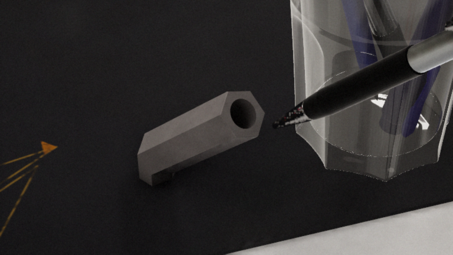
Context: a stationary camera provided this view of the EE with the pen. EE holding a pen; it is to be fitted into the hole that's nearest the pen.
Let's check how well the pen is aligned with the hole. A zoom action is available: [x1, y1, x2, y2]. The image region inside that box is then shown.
[190, 50, 330, 190]
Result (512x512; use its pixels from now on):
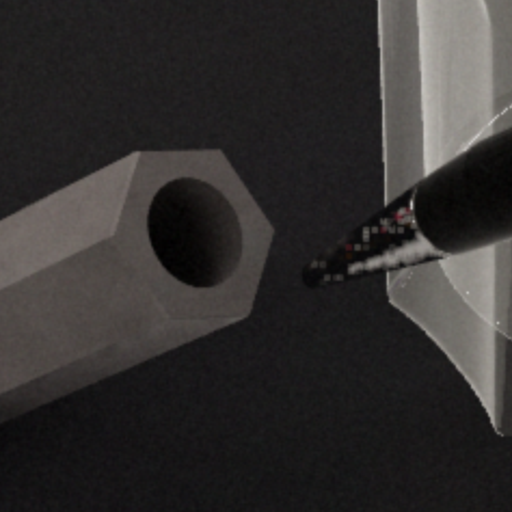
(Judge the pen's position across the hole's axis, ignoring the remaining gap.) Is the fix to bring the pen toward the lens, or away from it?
Away from the lens, 3 mm.
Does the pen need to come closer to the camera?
No.
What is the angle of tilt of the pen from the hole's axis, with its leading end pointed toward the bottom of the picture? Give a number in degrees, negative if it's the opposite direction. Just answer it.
0.9
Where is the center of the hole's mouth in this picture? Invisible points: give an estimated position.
(195, 232)
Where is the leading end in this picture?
(310, 277)
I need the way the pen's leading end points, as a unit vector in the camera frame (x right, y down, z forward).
[-0.54, 0.26, 0.80]
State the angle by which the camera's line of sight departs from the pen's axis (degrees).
38.9
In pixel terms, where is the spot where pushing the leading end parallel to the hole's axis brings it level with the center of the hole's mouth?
(204, 323)
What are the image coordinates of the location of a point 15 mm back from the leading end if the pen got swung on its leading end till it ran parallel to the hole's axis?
(412, 232)
